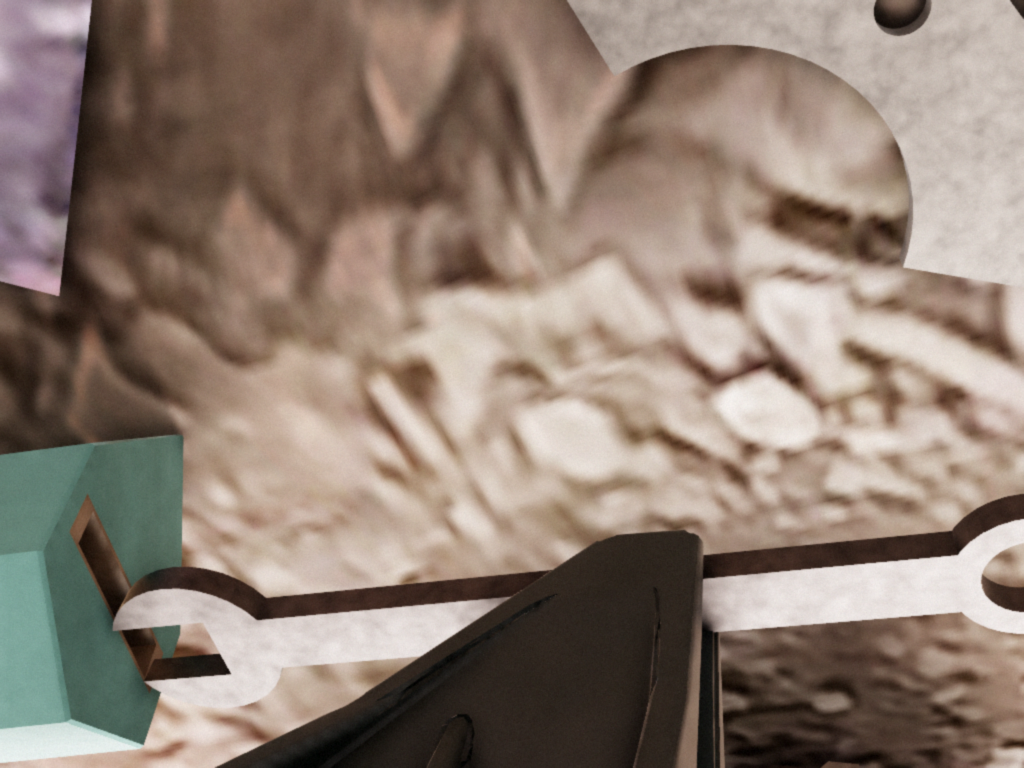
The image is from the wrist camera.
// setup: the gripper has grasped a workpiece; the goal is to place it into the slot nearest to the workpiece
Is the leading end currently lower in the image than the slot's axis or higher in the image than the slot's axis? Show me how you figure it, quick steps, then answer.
Leading end at (134, 645), slot at (119, 596)
Gap along the axis ≈ 0.7 mm
Pushed straight in, it lands at (129, 646)
Its miss has a component of 50.0 px down in the image
Scale that way ≈ 7.47 px/mm
Offset = 50.0 / 7.47 = 6.7 mm
=> lower

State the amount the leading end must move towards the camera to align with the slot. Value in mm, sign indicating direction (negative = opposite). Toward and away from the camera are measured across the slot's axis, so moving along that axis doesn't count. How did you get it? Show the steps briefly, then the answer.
Leading end at (134, 645), slot at (119, 596)
Gap along the axis ≈ 0.7 mm
Pushed straight in, it lands at (129, 646)
Its miss has a component of 6.8 px farther from the camera
Scale that way ≈ 3.25 px/mm
Offset = 6.8 / 3.25 = 2.1 mm
=> 2.1

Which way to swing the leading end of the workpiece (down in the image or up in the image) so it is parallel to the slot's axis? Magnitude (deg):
down, 1°

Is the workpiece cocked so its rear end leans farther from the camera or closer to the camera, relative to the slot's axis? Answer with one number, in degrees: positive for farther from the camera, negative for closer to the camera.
-8

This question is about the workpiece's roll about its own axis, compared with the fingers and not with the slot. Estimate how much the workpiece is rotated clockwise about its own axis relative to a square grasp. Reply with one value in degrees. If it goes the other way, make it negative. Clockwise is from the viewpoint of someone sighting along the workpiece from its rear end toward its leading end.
1

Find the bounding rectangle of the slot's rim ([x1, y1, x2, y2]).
[78, 511, 156, 677]

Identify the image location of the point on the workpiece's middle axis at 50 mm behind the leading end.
(485, 613)

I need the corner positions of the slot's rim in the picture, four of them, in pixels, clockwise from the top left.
(93, 511), (156, 644), (144, 677), (78, 543)

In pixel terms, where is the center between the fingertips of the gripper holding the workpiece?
(598, 586)

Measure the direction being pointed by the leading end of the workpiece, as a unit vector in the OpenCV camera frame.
[-0.96, 0.13, 0.24]

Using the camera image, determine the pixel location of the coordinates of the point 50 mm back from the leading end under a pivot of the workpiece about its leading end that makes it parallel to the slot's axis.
(495, 605)
